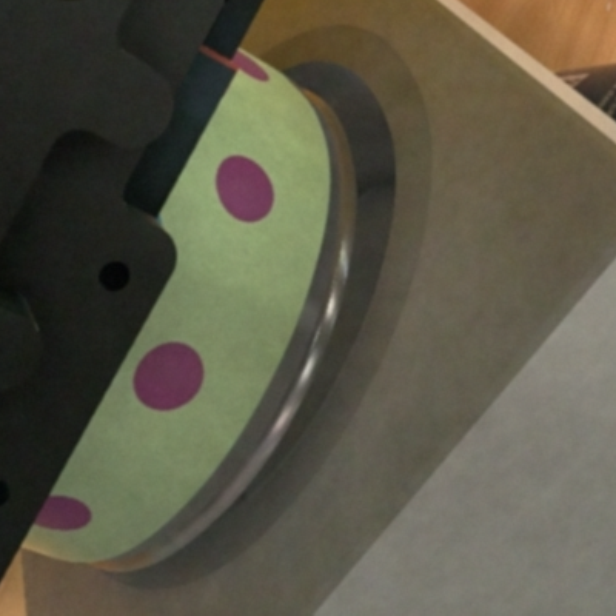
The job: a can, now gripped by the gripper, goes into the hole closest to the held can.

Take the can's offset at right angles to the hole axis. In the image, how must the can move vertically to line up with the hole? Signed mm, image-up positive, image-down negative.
+6.5 mm
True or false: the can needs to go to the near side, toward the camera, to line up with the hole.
False
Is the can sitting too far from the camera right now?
No
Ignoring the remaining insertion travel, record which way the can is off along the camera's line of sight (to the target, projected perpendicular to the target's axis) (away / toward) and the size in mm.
Toward, 3.8 mm
